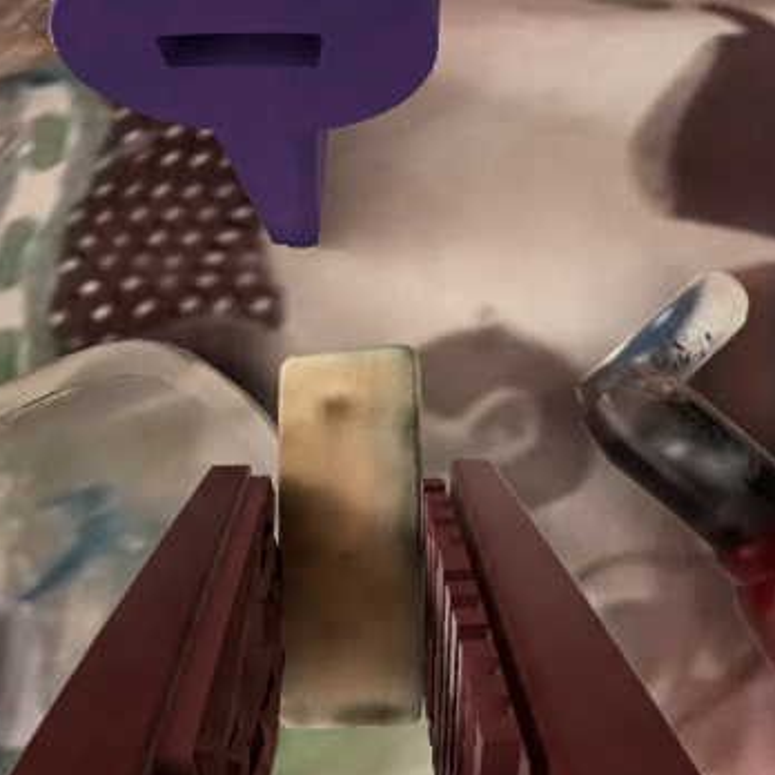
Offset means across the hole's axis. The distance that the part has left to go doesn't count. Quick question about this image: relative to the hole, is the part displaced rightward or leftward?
It's displaced rightward.

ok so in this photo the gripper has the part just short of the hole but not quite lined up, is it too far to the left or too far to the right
too far to the right

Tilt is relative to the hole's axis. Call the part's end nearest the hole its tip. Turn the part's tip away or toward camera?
away

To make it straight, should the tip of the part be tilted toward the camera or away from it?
The tip should be tilted 7.7° away from the camera.

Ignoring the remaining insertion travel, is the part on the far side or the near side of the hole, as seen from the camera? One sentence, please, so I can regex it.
It is on the far side.

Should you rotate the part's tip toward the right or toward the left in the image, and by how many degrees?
Toward the right, 5.6°

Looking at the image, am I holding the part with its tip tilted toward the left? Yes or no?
Yes
